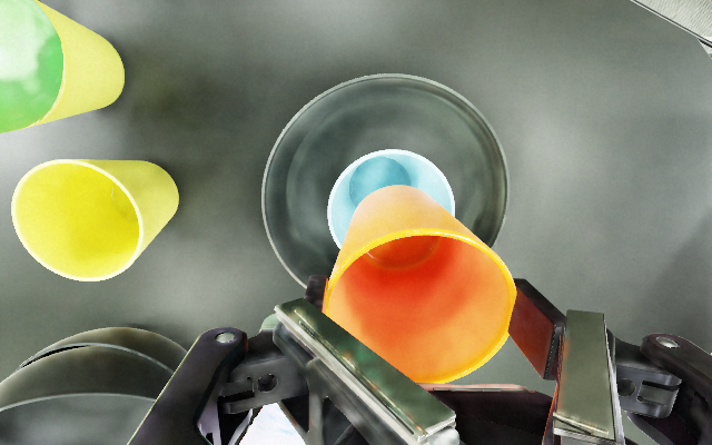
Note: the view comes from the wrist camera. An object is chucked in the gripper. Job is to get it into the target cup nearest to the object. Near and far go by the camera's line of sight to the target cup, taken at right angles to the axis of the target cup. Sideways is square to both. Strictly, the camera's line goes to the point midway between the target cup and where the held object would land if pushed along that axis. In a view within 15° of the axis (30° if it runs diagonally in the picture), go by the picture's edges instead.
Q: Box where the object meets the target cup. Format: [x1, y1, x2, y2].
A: [250, 90, 530, 370]
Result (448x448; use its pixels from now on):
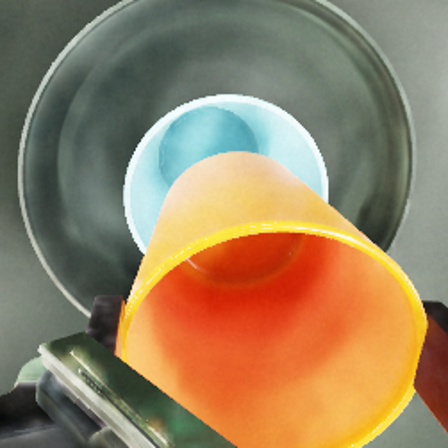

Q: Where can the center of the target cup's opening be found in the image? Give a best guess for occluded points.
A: (226, 198)

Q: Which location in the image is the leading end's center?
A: (234, 219)

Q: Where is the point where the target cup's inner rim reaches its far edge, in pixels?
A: (261, 280)

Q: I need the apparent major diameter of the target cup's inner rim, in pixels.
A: 193 px

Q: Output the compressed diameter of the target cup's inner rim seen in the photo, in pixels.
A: 183 px

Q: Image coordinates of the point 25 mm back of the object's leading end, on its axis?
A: (242, 251)

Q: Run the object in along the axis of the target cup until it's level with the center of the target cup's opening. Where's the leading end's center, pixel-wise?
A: (232, 213)

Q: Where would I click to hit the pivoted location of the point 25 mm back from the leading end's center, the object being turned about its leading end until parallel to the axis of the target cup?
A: (244, 241)

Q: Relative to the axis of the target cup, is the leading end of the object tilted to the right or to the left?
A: Right

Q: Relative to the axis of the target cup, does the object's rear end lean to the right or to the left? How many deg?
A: Left, 3.8 deg

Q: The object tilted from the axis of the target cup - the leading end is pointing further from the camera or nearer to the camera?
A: Nearer

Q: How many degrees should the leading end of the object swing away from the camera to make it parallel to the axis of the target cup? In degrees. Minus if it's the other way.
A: 7.1

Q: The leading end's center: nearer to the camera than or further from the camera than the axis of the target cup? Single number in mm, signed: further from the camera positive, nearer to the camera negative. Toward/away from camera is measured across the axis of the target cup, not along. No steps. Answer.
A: 6

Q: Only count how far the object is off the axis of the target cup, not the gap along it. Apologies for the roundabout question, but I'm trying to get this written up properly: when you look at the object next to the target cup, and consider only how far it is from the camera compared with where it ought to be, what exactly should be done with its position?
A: Move it closer to the camera
